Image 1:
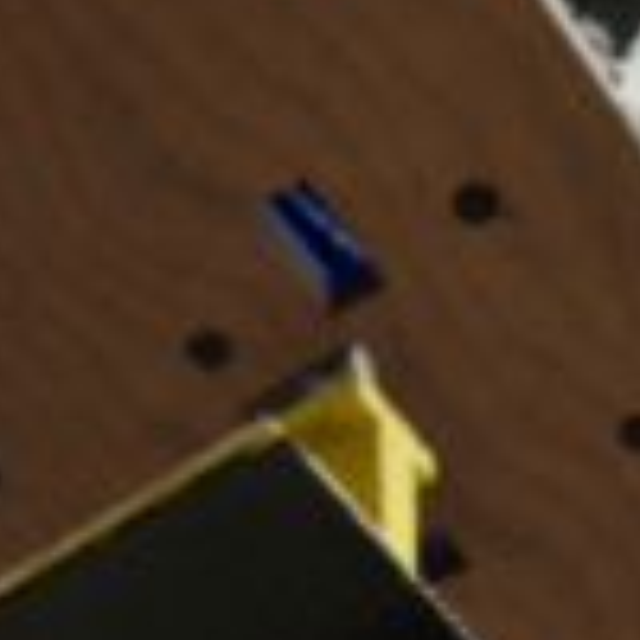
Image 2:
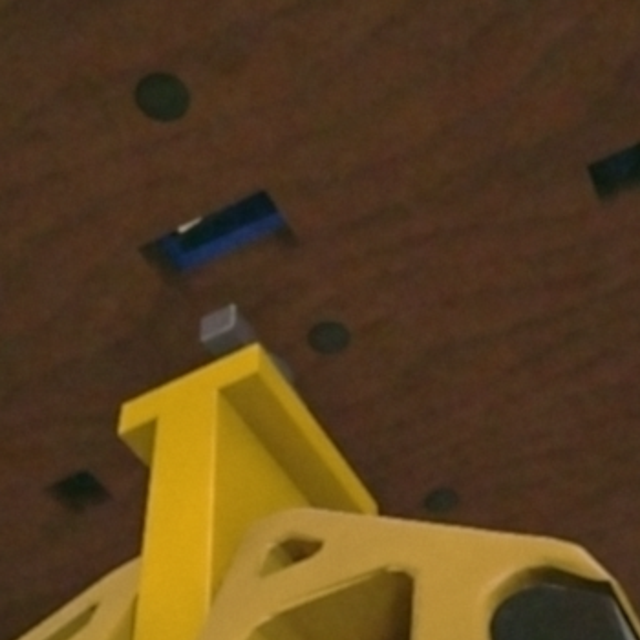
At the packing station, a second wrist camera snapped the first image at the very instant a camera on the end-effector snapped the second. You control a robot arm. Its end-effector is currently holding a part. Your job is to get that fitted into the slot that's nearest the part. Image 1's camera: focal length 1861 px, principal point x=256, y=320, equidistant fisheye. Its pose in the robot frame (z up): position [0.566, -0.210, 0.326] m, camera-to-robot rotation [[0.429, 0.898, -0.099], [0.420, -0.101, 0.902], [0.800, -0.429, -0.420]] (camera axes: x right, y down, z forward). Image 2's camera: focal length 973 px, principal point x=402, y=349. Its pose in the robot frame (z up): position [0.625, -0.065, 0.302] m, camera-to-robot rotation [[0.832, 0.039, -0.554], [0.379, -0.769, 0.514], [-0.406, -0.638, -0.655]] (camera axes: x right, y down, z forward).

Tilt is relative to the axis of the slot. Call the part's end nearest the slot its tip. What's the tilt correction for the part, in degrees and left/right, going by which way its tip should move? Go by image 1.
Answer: 4° right

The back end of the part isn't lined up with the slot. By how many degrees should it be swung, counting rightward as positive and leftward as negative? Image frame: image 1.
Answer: -4°

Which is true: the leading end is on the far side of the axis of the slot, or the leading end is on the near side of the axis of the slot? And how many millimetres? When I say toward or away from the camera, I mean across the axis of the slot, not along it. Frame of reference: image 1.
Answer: Far side, 4.4 mm
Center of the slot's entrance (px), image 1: x=315, y=249
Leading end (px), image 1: x=305, y=384
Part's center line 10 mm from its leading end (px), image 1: x=303, y=437
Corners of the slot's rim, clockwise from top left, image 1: x=243, y=212, x=302, y=178, x=386, y=285, x=327, y=317
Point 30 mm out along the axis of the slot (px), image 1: x=291, y=392
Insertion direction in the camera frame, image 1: [0.11, -0.55, 0.83]
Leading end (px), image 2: x=256, y=362
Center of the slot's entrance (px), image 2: x=219, y=246
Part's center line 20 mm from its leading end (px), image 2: x=257, y=496
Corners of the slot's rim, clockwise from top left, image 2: x=137, y=248, x=264, y=190, x=299, y=243, x=177, y=298
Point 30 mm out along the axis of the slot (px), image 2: x=209, y=418
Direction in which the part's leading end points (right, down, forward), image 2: [-0.12, -0.60, 0.79]
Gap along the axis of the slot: 21.9 mm
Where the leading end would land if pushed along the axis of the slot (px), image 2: x=256, y=244
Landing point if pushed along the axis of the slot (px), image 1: x=321, y=281

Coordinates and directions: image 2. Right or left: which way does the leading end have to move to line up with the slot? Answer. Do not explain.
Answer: Left

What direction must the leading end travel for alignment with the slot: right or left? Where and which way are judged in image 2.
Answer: Left

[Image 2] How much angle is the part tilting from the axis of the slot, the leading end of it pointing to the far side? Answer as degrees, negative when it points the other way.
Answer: +4

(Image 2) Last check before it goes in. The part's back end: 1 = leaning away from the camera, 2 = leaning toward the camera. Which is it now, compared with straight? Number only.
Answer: 2

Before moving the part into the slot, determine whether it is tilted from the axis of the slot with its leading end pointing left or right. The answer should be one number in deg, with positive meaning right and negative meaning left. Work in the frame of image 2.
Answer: 0
